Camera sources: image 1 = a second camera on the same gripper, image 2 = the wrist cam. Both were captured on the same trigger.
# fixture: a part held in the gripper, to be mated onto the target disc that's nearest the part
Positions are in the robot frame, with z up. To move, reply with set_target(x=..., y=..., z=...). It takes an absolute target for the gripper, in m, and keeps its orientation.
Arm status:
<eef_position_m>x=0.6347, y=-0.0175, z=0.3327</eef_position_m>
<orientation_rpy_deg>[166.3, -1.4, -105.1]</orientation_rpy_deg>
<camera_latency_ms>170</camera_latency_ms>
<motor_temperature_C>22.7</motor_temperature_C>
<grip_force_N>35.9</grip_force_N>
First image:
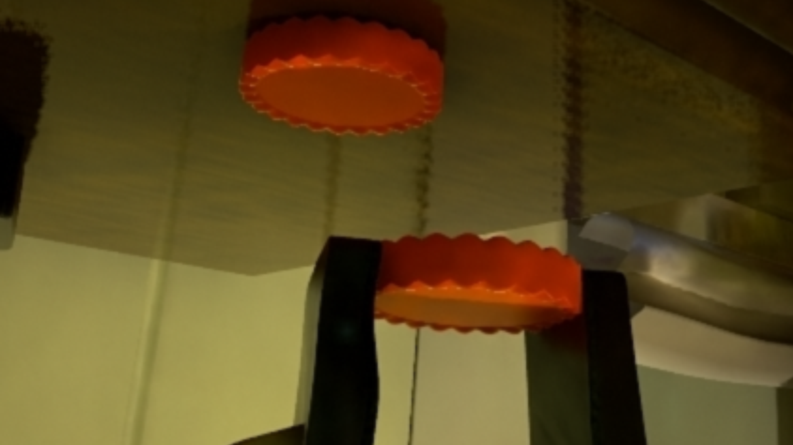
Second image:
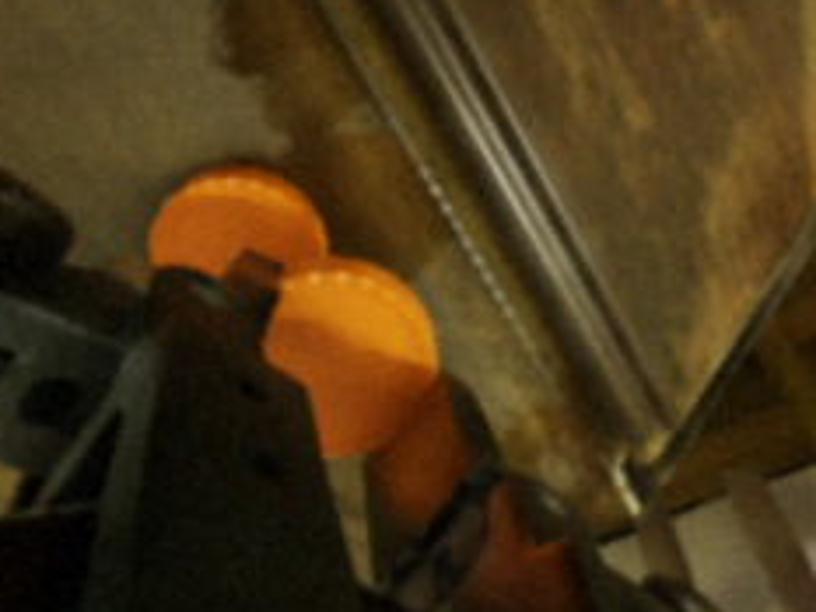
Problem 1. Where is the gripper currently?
x=0.6347, y=-0.0175, z=0.3327
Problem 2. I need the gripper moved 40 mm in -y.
set_target(x=0.6347, y=-0.0575, z=0.3327)
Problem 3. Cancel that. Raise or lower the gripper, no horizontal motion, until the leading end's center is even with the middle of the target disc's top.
set_target(x=0.6347, y=-0.0175, z=0.3077)
